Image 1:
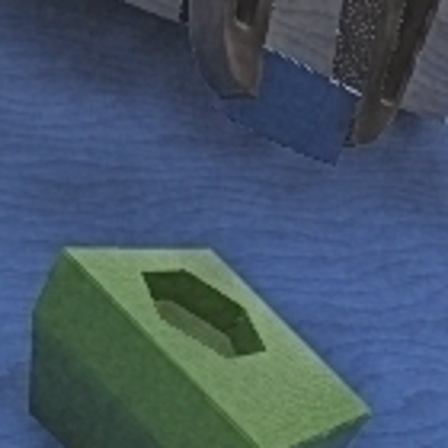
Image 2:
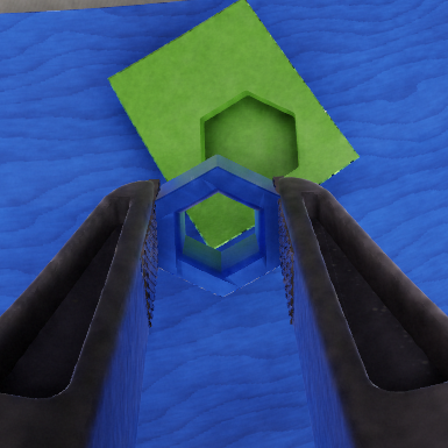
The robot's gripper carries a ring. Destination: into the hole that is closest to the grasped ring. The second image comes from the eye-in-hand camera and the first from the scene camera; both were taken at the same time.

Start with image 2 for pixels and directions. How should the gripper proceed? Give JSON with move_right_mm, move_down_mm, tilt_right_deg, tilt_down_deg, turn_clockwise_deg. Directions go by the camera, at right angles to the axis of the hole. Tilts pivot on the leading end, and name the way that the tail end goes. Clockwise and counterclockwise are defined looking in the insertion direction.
{"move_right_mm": 3.4, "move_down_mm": -15.8, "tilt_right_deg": -6, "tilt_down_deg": -14, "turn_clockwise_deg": 0}
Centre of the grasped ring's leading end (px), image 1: (275, 136)
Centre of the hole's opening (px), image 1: (205, 312)
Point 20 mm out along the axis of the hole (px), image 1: (261, 220)
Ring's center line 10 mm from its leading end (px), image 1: (294, 75)
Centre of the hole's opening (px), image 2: (248, 142)
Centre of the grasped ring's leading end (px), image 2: (219, 214)
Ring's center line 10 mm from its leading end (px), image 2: (219, 230)
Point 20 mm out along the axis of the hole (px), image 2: (242, 134)
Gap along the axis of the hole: 28 mm
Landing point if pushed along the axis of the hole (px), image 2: (233, 210)
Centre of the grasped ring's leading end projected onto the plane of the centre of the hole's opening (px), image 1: (200, 267)
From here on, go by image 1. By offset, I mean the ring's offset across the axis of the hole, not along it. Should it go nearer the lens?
Yes
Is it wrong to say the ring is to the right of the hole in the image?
Yes
